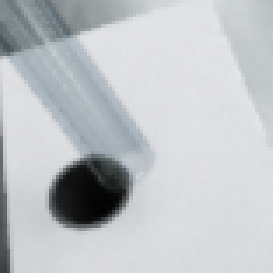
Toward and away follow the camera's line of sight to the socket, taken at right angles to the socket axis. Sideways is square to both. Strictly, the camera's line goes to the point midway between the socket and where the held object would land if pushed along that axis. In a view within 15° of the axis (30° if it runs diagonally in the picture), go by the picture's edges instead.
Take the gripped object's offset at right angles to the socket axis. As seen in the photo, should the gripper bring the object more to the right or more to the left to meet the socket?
It should bring it more to the left.

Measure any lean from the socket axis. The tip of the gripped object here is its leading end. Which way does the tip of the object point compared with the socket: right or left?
Right

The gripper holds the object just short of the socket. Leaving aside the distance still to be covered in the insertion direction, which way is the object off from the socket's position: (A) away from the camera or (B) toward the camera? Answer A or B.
B

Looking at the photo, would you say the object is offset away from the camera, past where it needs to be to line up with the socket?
No

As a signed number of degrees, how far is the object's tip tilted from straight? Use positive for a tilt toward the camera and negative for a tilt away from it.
+20.5°
